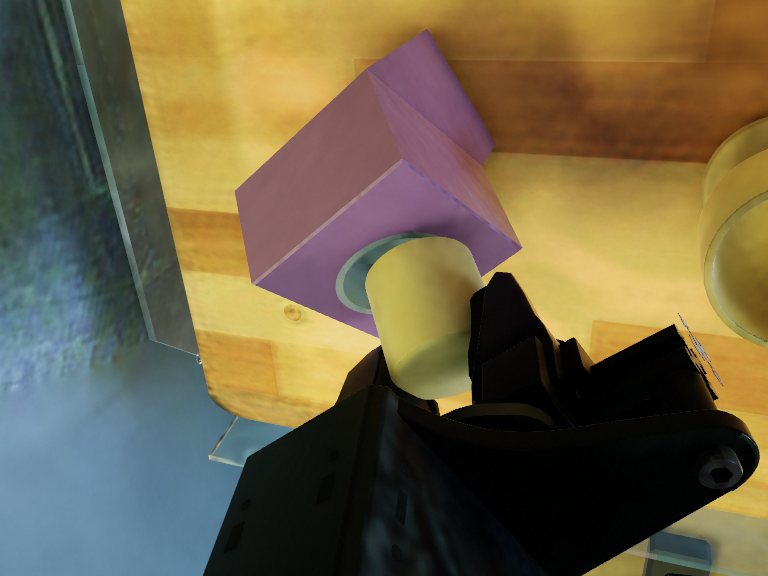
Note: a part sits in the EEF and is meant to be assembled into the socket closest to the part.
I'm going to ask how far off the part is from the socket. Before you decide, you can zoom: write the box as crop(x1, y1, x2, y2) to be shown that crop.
crop(280, 170, 550, 440)
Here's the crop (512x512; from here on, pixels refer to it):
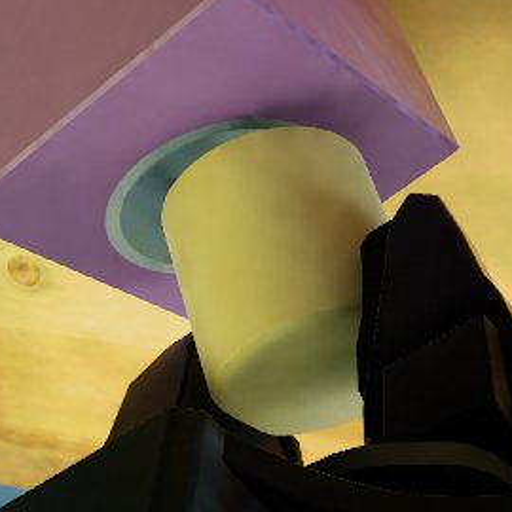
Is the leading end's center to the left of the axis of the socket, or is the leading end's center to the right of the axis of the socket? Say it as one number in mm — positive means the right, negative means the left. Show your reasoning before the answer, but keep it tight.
Leading end at (264, 199), socket at (222, 201)
Gap along the axis ≈ 5.0 mm
Pushed straight in, it lands at (254, 171)
Its miss has a component of 39.8 px to the right
Scale that way ≈ 7.18 px/mm
Offset = 39.8 / 7.18 = 5.5 mm
=> 5.5
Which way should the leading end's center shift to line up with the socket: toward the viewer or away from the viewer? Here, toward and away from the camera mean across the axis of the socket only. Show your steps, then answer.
Leading end at (264, 199), socket at (222, 201)
Gap along the axis ≈ 5.0 mm
Pushed straight in, it lands at (254, 171)
Its miss has a component of 17.4 px toward the viewer
Scale that way ≈ 4.27 px/mm
Offset = 17.4 / 4.27 = 4.1 mm
=> Away
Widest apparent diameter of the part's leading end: 211 px
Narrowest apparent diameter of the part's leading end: 127 px
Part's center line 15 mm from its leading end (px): (294, 286)
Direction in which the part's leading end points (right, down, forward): [-0.23, -0.77, 0.60]
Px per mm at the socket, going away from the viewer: 4.2
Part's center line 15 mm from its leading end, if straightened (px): (297, 287)
